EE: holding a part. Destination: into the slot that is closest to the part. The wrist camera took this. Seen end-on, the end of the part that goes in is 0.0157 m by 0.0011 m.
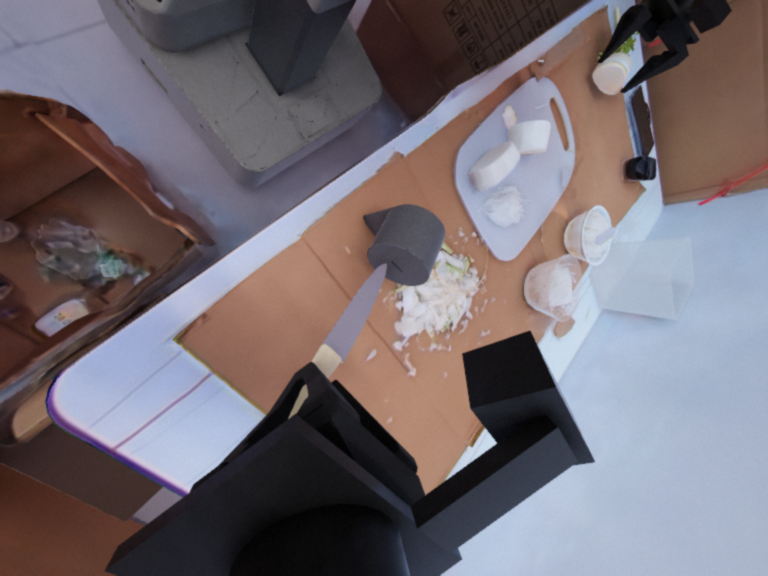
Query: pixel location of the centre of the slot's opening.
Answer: (397, 266)
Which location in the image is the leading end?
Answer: (386, 263)
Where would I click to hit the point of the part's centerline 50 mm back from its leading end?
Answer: (363, 301)
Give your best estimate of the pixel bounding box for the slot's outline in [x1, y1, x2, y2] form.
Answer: [390, 261, 403, 272]
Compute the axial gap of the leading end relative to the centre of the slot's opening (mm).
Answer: 3 mm
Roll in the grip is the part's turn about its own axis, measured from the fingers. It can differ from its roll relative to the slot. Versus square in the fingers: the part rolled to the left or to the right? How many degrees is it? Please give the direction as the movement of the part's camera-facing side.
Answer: Unclear from this view: probably between 9.0° left and 19.0° right. I'd look again from closer, or from another side.
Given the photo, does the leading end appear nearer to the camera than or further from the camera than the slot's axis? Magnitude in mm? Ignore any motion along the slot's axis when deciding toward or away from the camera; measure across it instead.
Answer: Nearer, 2 mm
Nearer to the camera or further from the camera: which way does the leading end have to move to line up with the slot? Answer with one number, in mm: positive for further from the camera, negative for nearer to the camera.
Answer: 2
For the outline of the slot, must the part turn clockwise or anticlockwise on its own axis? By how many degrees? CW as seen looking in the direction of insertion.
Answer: Hard to tell from this view: probably between 16.0° clockwise and 12.0° anticlockwise. I'd look again from closer, or from another side.
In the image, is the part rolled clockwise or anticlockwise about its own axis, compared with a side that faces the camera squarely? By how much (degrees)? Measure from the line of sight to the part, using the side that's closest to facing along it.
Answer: Unclear from this view: somewhere between 33.0° clockwise and 5.0° clockwise. I'd look again from closer, or from another side.
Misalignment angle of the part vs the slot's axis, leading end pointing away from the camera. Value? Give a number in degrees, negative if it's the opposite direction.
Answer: 12.2
